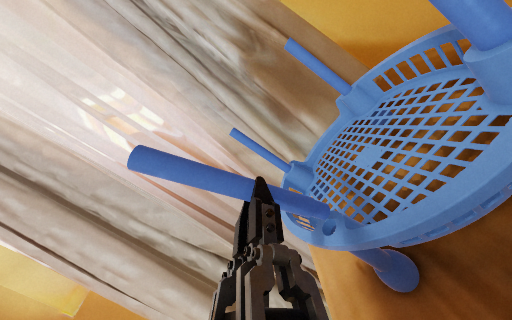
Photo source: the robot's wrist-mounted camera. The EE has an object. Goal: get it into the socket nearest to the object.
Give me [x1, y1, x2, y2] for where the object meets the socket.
[270, 140, 370, 240]
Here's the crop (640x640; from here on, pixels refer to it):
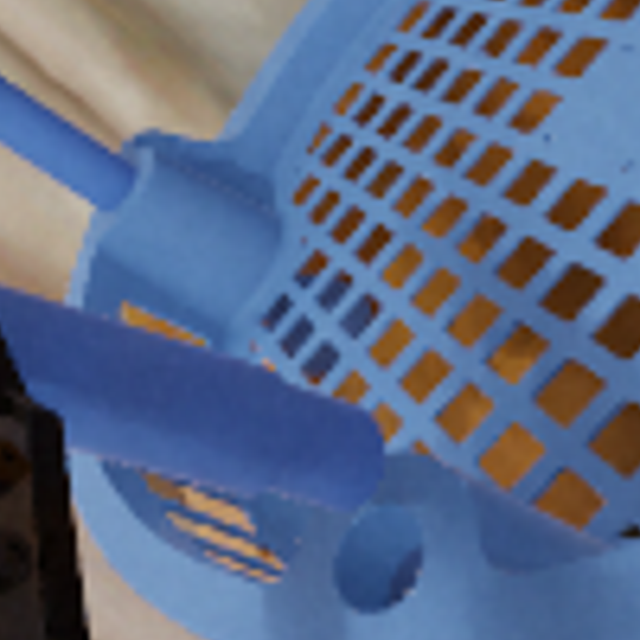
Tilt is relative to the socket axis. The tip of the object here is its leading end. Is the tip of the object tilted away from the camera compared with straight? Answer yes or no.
yes
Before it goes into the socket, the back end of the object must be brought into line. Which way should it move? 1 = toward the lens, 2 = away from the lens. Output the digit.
2
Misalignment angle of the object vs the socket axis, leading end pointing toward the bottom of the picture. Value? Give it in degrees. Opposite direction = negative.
-14
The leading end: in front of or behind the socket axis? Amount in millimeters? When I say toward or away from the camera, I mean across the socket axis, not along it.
2 mm behind
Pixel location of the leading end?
(349, 457)
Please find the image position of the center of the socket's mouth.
(377, 557)
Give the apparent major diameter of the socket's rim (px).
112
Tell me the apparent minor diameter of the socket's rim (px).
83
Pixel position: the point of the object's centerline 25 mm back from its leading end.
(227, 422)
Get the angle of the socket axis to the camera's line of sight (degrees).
50
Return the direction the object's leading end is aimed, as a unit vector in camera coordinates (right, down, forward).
[0.91, 0.32, 0.26]
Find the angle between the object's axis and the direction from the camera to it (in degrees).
48
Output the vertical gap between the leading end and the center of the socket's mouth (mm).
12
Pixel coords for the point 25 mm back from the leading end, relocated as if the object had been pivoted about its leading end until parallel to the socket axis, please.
(233, 381)
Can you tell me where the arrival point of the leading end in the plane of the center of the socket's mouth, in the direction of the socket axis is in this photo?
(402, 492)
